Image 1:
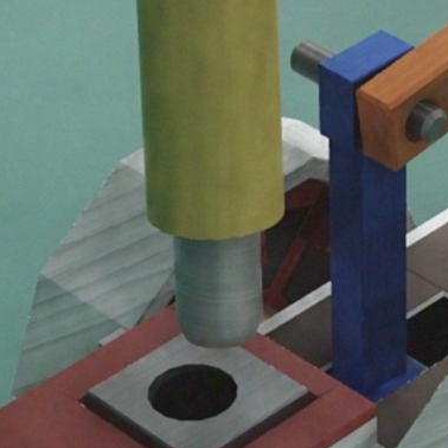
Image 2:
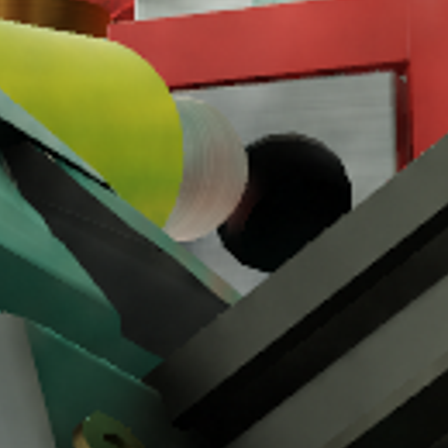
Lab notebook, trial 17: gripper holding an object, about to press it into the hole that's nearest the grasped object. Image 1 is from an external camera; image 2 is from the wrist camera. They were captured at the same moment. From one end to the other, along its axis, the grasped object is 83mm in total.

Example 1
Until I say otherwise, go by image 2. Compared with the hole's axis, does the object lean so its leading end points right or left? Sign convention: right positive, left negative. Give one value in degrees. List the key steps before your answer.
Leading end at (196, 171)
20 mm back along its center line: (87, 158)
If it were straight, that would be at (119, 117)
The difference has a component of 33.7 px left
At about 10.11 px/mm, that's 33.7 / 10.11 = 3.3 mm
Its tail end leans asin(3.3 / 20) = 9° that way, so its leading end points right
Answer: 9
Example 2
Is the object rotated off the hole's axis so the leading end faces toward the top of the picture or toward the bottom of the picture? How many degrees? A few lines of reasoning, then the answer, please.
Leading end at (196, 171)
20 mm back along its center line: (87, 158)
If it were straight, that would be at (119, 117)
The difference has a component of 35.3 px toward the bottom of the picture
At about 10.47 px/mm, that's 35.3 / 10.47 = 3.4 mm
Its tail end leans asin(3.4 / 20) = 10° that way, so its leading end points toward the top of the picture
Answer: Up, 10 degrees
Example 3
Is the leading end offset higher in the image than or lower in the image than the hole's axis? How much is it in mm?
Higher, 1.4 mm
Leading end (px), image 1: (220, 333)
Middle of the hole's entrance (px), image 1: (192, 392)
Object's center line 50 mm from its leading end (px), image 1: (208, 41)
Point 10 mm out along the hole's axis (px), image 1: (190, 344)
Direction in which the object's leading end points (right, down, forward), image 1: [0.04, 0.93, 0.37]
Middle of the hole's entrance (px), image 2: (281, 202)
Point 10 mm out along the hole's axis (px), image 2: (247, 178)
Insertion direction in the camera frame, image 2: [0.38, 0.27, 0.88]
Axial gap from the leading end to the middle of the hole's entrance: 9.7 mm
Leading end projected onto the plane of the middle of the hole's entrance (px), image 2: (230, 194)
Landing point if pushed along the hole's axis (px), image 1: (222, 380)
